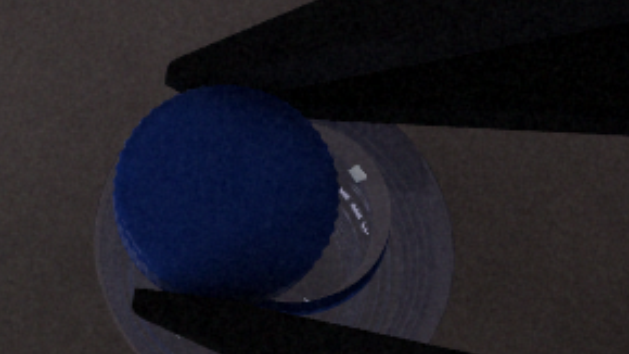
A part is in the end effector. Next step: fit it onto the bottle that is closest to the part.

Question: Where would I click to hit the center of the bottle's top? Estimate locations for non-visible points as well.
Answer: [294, 208]

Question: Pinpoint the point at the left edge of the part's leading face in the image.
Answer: [114, 205]

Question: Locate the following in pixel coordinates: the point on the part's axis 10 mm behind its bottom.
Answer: [223, 192]

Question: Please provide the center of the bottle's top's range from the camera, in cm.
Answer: 14.7 cm

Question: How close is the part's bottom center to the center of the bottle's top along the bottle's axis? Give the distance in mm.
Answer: Unclear when looking along the axis: roughly 0 to 7 mm. A side view would help.

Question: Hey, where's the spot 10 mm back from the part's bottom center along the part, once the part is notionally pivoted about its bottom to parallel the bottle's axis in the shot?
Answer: [222, 192]

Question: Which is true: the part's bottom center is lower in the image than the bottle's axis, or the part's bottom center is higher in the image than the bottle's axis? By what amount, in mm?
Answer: 1 mm higher

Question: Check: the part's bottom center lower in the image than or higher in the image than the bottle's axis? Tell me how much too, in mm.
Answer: 1 mm higher

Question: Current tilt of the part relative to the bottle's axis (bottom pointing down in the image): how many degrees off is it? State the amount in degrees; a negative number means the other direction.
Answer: 0.3

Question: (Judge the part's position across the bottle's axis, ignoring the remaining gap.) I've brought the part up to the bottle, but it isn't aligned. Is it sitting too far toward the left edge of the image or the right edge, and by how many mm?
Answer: The left edge, 11 mm

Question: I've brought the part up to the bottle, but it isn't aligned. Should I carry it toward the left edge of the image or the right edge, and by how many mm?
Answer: The right edge, 11 mm

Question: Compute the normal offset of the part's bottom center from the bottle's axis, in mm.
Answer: 11
